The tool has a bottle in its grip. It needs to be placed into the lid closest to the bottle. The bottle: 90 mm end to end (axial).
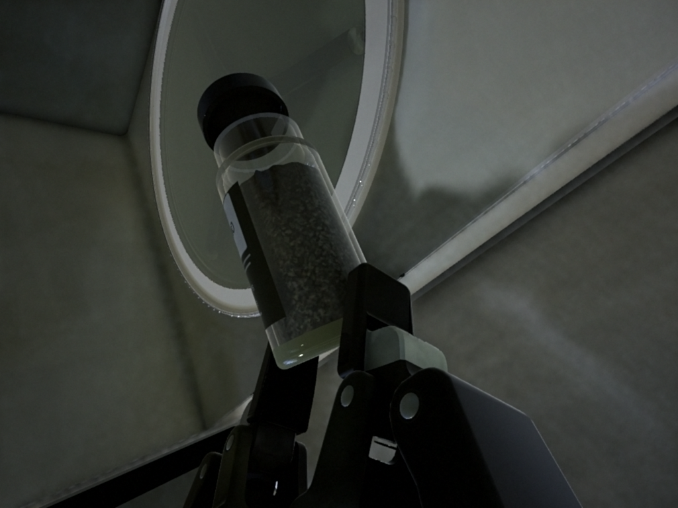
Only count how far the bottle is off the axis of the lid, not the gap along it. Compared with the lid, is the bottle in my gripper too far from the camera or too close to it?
It's too close to the camera.
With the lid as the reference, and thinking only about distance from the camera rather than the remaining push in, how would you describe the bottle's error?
Closer to the camera than the target
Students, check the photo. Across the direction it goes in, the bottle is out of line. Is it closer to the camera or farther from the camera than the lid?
Closer
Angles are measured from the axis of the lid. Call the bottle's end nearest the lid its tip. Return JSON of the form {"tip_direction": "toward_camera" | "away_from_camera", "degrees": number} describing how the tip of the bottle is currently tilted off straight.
{"tip_direction": "toward_camera", "degrees": 10}
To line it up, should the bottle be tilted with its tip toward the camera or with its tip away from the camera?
Tilt it 10° with its tip away from the camera.
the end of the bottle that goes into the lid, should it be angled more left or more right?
left
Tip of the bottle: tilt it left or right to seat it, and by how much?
Left by 4°
